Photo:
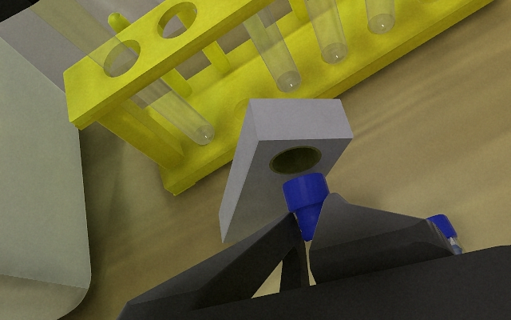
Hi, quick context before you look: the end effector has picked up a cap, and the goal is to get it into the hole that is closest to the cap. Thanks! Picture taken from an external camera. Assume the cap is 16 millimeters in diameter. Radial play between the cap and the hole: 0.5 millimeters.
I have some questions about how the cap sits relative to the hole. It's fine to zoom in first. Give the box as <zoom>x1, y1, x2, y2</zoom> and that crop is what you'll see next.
<zoom>220, 110, 350, 240</zoom>
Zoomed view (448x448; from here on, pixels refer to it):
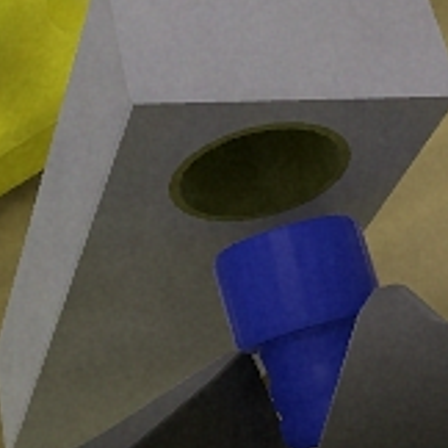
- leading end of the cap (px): (283, 239)
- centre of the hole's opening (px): (259, 174)
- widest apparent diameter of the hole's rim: 166 px
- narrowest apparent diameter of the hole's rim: 81 px
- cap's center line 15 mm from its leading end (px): (327, 378)
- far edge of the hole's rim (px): (269, 211)
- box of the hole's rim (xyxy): [178, 128, 341, 216]
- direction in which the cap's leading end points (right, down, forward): [-0.26, -0.93, 0.25]
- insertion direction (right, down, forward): [-0.17, -0.84, 0.51]
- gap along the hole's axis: 5.1 mm
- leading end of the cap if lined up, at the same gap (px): (270, 217)
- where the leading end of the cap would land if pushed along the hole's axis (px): (273, 198)

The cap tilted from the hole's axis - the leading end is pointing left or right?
left

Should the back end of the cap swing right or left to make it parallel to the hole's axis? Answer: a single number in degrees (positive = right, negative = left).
-2.5

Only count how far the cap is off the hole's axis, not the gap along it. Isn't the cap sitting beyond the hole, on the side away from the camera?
Yes

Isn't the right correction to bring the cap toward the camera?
Yes

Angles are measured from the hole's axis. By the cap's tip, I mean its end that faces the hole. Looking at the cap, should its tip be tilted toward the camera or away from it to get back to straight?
away

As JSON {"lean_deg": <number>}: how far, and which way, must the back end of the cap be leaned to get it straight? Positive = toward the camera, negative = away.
{"lean_deg": 16.3}
